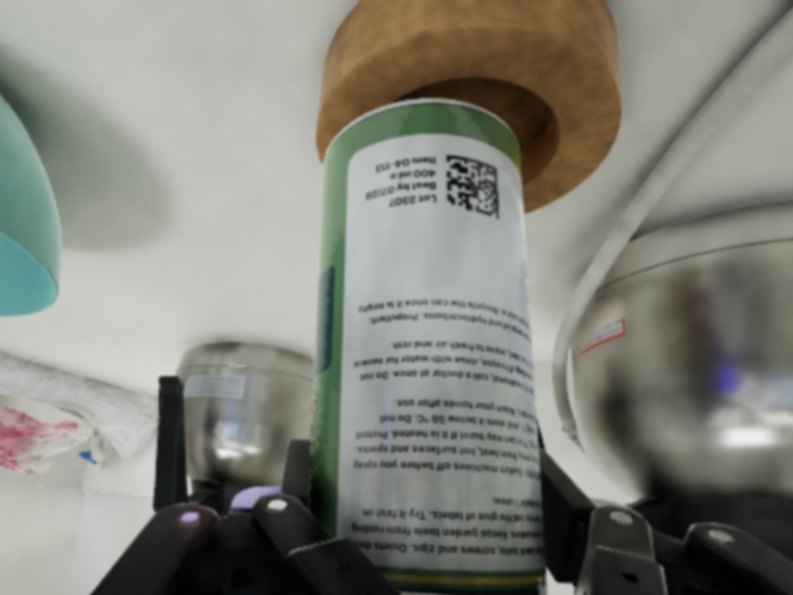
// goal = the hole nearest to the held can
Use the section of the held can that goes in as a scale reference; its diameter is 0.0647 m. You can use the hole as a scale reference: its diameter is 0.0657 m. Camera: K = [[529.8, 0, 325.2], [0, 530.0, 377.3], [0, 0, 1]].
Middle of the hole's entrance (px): (458, 152)
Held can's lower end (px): (418, 166)
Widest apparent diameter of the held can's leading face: 195 px
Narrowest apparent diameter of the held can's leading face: 122 px
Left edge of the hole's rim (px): (365, 155)
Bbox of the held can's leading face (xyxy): [324, 94, 518, 218]
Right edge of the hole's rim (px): (557, 149)
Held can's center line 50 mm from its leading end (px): (418, 304)
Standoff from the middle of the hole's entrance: 11 mm
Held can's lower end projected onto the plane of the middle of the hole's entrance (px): (419, 138)
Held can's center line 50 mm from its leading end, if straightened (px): (409, 304)
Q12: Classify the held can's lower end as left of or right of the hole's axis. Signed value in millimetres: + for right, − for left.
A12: -13
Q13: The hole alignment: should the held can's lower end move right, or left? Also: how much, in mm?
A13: Right, 13 mm
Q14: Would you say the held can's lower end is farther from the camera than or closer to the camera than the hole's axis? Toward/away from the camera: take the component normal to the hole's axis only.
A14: Closer
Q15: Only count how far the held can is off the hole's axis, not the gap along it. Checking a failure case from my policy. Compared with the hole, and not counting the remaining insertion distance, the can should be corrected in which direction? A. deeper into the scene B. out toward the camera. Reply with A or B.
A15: A
